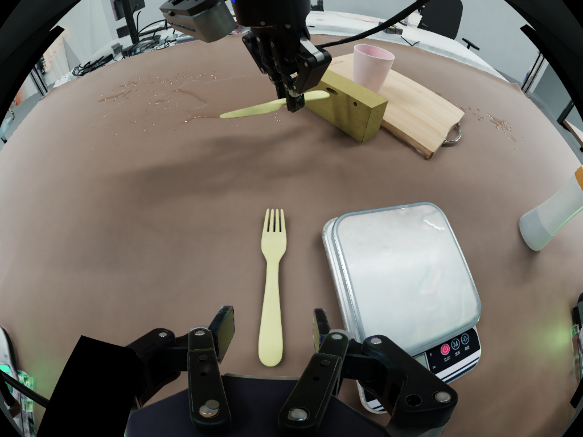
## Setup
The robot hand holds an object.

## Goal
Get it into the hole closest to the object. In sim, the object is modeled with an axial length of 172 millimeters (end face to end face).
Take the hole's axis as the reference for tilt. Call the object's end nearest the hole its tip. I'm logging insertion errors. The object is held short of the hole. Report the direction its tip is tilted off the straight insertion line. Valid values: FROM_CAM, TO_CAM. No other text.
FROM_CAM
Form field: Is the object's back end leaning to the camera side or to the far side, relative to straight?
The back end leans 5.7° to the camera side.
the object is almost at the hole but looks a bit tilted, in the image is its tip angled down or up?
its tip is angled down.
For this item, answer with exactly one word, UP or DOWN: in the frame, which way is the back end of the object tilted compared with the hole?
UP
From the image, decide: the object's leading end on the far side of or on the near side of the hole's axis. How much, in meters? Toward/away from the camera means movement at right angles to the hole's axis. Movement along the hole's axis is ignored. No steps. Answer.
0.0027 m to the far side
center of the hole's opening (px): [332, 91]
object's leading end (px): [327, 93]
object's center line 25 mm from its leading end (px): [315, 95]
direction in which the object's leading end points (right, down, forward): [0.75, -0.45, 0.48]
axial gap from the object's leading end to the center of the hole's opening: 0.0086 m
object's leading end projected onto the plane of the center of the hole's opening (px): [331, 91]
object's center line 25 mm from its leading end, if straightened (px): [315, 97]
